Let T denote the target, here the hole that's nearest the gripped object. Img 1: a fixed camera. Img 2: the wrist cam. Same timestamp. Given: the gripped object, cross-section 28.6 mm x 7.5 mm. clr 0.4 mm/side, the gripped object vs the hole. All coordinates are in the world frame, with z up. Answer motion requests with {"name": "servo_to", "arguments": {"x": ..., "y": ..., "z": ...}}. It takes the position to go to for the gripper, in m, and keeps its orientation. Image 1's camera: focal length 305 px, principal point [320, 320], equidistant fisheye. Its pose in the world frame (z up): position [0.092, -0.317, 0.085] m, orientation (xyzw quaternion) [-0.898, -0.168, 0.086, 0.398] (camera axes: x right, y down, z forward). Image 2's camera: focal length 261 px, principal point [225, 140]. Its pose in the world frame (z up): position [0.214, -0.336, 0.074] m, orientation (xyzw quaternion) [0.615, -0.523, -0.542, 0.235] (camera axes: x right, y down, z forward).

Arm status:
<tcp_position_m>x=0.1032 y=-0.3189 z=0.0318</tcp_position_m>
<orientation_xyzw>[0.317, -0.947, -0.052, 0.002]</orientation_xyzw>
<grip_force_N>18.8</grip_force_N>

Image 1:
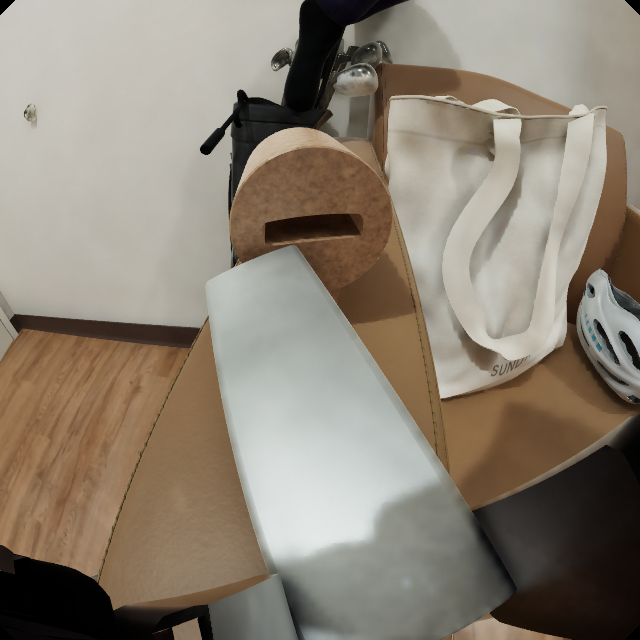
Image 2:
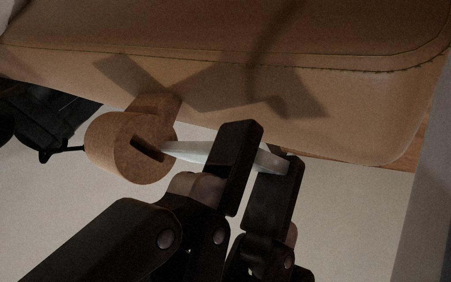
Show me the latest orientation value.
[0.317, -0.947, -0.052, 0.002]

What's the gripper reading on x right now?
0.1032 m

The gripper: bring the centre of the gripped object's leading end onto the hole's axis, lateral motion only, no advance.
{"name": "servo_to", "arguments": {"x": 0.1192, "y": -0.3097, "z": 0.0403}}
